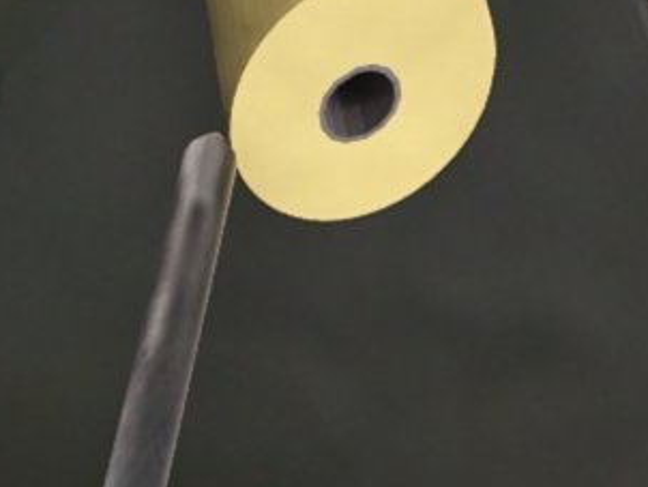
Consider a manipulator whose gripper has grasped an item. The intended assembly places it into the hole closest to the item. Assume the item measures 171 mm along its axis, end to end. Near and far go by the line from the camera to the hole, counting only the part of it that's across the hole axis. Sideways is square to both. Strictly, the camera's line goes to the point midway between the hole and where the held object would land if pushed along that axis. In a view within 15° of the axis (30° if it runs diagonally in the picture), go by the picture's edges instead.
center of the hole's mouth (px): (359, 104)
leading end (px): (216, 132)
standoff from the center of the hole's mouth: 1 mm
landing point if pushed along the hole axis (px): (215, 124)
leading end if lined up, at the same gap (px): (361, 113)
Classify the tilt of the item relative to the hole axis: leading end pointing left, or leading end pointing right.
right
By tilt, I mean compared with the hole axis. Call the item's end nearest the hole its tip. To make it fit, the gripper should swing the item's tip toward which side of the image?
Left
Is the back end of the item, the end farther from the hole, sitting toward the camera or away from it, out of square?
Toward the camera
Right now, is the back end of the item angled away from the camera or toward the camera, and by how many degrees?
Toward the camera, 6 degrees
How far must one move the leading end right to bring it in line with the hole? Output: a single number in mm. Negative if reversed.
10
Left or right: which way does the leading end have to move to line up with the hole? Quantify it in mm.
10 mm right
